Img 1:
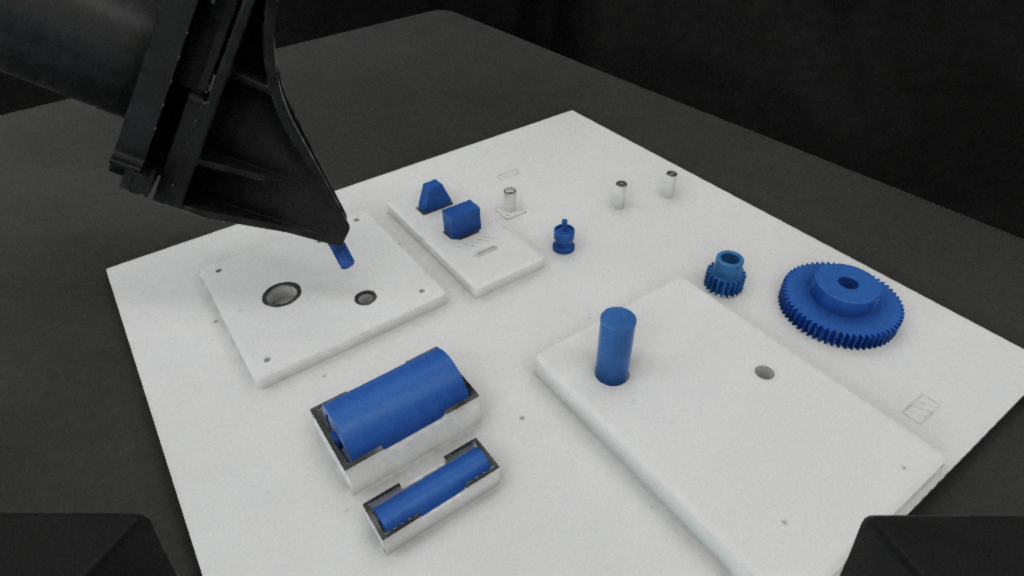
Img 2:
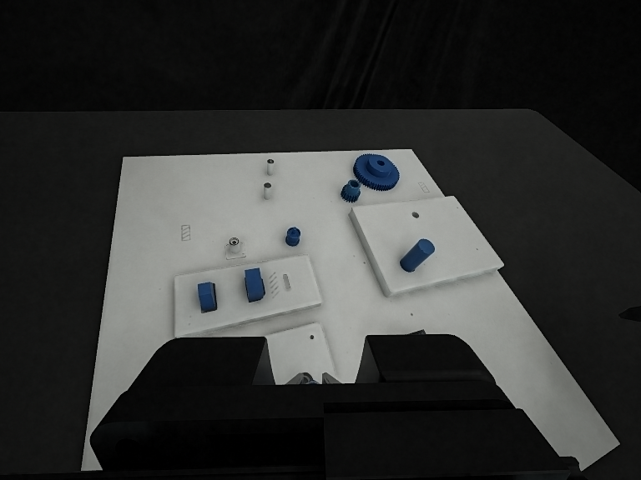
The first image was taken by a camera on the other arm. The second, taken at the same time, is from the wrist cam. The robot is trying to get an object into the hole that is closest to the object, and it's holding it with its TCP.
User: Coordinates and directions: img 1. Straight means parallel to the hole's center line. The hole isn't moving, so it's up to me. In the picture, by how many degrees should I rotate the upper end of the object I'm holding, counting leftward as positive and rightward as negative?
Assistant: -11.8°
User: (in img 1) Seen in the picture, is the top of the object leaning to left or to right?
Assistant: left
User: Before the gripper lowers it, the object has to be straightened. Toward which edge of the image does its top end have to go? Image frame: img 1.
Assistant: Right
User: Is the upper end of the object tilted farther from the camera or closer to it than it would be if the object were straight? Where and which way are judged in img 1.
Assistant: farther
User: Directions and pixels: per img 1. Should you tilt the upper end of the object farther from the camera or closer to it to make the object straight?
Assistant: closer
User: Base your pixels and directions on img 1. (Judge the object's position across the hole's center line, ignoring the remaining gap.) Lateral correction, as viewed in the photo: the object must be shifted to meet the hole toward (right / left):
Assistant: Right
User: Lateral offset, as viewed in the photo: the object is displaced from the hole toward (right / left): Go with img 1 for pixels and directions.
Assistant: Left
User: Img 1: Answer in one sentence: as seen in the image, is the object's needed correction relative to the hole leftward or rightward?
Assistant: Its needed correction is rightward.
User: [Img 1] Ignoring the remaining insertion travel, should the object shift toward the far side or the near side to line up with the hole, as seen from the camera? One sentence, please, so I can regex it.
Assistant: It should shift toward the far side.
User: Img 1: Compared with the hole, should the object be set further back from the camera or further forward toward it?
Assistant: Further back
